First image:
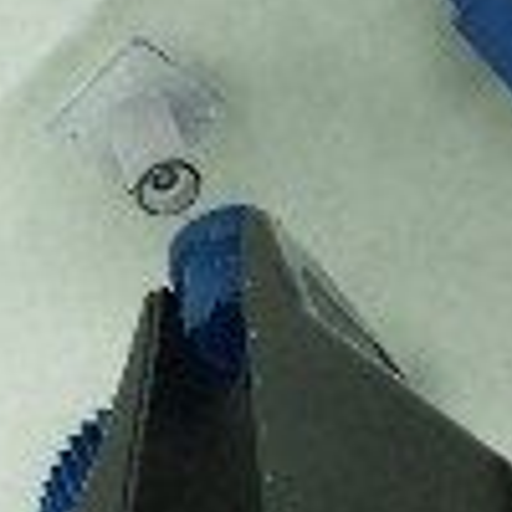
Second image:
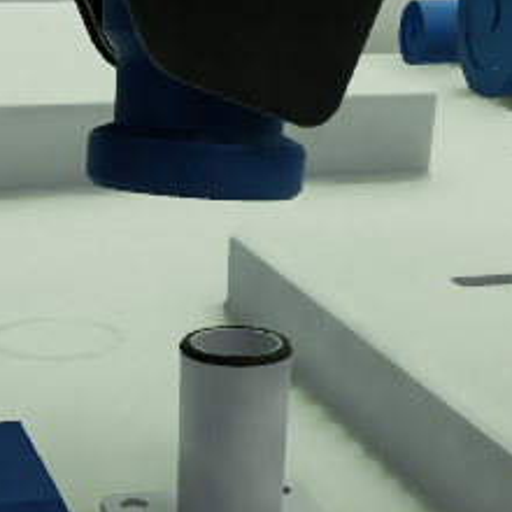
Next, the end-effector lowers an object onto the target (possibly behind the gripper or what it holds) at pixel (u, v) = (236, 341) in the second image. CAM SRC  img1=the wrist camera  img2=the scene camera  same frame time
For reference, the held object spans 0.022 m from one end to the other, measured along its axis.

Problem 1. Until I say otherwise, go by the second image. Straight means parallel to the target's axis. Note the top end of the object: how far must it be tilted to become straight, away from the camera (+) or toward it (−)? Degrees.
-7°
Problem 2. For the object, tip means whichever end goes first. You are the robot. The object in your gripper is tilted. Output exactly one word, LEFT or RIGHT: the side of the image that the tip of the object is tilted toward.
LEFT
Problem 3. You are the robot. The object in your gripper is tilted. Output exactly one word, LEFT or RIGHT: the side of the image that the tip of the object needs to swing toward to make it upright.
RIGHT
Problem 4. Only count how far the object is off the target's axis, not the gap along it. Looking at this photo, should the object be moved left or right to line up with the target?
It should be moved right.
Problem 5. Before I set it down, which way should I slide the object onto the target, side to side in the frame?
Right
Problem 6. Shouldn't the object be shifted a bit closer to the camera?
No
